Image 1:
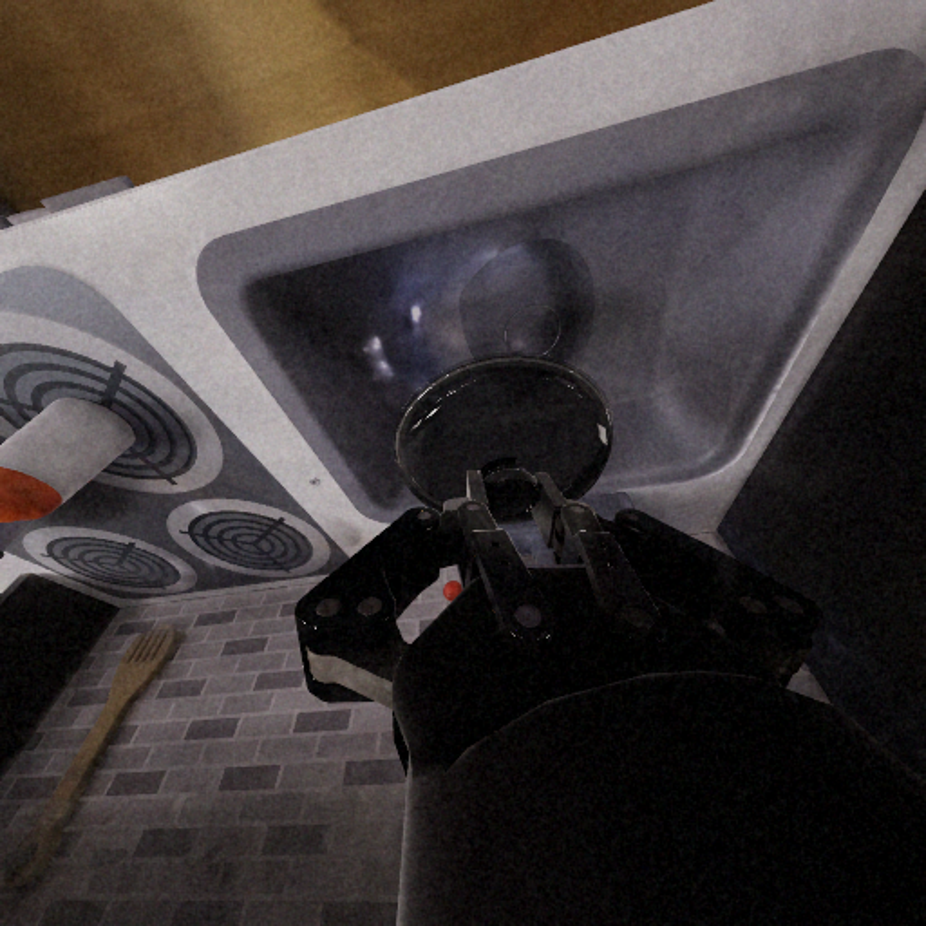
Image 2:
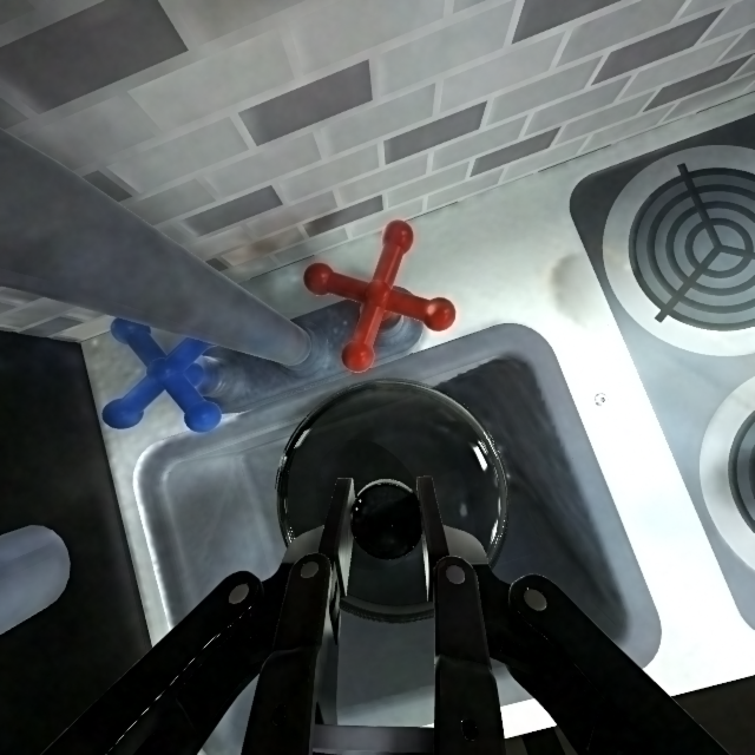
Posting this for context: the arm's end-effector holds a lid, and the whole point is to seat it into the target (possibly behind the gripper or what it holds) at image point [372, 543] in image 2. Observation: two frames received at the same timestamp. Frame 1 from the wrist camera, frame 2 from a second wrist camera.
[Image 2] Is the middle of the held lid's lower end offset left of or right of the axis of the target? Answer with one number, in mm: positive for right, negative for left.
5.0
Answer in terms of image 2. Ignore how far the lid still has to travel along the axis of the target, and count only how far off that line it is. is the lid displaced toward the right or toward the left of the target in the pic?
toward the right
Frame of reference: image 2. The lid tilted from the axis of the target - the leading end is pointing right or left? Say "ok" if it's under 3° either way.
ok
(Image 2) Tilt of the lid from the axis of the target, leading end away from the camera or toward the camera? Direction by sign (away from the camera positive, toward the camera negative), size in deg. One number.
0
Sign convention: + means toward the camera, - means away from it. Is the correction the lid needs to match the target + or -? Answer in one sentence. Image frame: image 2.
The correction is -.
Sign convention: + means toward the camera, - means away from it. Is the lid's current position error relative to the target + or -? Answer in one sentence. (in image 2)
The error is +.
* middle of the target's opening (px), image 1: (530, 396)
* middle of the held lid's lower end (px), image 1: (501, 450)
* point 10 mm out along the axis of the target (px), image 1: (534, 407)
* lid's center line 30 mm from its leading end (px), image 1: (508, 491)
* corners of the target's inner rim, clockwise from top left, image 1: (230, 285), (886, 111), (715, 464), (382, 515)
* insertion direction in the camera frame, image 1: [-0.03, -0.71, 0.70]
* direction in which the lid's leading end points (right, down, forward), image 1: [-0.03, -0.71, 0.70]
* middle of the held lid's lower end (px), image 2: (390, 492)
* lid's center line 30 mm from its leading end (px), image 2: (387, 516)
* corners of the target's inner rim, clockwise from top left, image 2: (152, 465), (519, 341), (634, 636), (222, 747)
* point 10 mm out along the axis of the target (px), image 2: (370, 553)
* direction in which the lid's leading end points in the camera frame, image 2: [0.09, 0.07, 0.99]
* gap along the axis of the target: 9.0 mm
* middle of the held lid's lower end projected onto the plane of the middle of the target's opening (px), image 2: (390, 486)
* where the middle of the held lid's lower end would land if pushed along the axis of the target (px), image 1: (499, 439)
